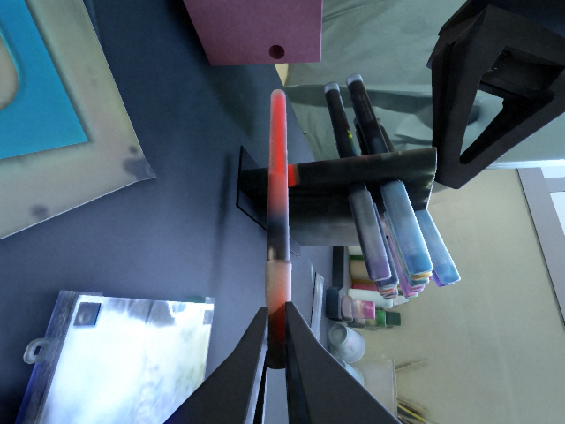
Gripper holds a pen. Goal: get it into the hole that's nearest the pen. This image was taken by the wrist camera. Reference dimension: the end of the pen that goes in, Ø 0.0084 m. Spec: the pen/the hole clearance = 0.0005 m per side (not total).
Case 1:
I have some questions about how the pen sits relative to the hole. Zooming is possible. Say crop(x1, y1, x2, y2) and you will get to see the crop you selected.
crop(220, 0, 350, 130)
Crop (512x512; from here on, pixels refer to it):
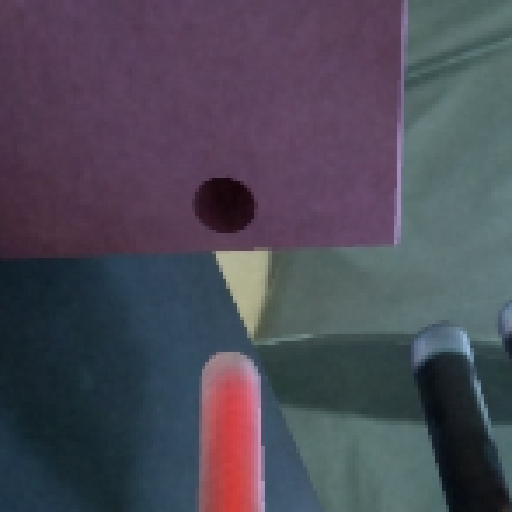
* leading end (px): (230, 366)
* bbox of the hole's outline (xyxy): [192, 177, 256, 233]
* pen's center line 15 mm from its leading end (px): (230, 459)
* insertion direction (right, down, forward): [0.07, -0.95, 0.31]
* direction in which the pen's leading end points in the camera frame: [0.00, -0.95, 0.32]
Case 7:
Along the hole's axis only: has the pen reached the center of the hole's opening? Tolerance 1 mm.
no
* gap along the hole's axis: 31.0 mm
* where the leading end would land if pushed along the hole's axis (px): (246, 192)
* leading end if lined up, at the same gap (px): (207, 378)
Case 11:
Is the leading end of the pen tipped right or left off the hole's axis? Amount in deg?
4.0 degrees left
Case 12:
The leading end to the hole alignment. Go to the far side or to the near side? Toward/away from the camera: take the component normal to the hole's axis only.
far side
